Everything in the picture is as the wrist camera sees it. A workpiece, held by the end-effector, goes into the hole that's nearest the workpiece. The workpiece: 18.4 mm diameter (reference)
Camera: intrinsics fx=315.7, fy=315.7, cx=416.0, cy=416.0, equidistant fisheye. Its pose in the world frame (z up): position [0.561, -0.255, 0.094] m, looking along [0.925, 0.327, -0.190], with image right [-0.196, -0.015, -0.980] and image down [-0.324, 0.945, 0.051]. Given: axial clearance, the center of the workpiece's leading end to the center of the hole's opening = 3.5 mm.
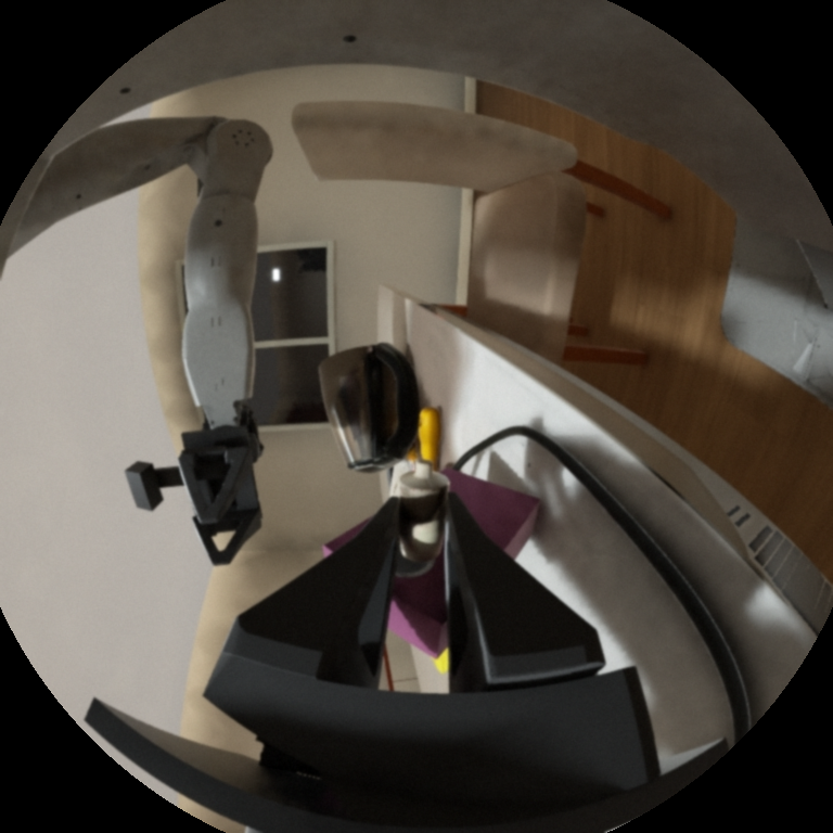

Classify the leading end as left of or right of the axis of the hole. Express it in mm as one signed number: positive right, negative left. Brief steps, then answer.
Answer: Leading end at (420, 551), hole at (406, 556)
Gap along the axis ≈ 3.5 mm
Pushed straight in, it lands at (420, 557)
Its miss has a component of 13.9 px right
Scale that way ≈ 2.47 px/mm
Offset = 13.9 / 2.47 = 5.6 mm
Answer: +5.6
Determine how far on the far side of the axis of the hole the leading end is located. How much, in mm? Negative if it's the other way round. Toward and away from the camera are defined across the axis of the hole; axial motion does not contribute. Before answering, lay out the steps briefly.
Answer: Leading end at (420, 551), hole at (406, 556)
Gap along the axis ≈ 3.5 mm
Pushed straight in, it lands at (420, 557)
Its miss has a component of 0.7 px toward the camera
Scale that way ≈ 1.68 px/mm
Offset = 0.7 / 1.68 = 0.4 mm
Answer: -0.4
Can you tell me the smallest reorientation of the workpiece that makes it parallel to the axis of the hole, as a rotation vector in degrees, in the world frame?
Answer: [-2, 0, -6]
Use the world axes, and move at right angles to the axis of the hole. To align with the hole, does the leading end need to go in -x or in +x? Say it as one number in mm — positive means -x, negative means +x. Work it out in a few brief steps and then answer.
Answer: Move right ≈ -5.6 mm, along [-0.20, 0.00, -0.98]
Move away from the camera ≈ 0.4 mm, along [0.98, 0.00, -0.20]
x: -5.6 × -0.2 + 0.4 × 0.98 = 1.5 mm
Answer: -1.5
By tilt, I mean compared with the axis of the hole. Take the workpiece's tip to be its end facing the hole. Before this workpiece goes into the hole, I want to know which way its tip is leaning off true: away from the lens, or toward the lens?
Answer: Toward the lens
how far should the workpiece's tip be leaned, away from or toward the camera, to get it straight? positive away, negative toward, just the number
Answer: +7°
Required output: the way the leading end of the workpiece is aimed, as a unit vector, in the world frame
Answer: [-0.11, 0.99, 0.04]
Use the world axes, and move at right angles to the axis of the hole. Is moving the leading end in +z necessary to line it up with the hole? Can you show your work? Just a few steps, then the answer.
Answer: Move right ≈ -5.6 mm, along [-0.20, 0.00, -0.98]
Move away from the camera ≈ 0.4 mm, along [0.98, 0.00, -0.20]
z: -5.6 × -0.98 + 0.4 × -0.2 = 5.4 mm
Answer: Yes
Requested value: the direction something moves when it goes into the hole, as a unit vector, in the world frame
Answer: [0.00, 1.00, 0.00]
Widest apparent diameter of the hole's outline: 48 px
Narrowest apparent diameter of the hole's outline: 32 px
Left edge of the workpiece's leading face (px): (400, 550)
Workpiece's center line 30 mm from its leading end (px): (423, 484)
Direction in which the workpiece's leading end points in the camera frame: [-0.03, 0.98, 0.22]
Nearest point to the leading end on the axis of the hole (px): (406, 550)
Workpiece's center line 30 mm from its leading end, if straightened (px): (422, 488)
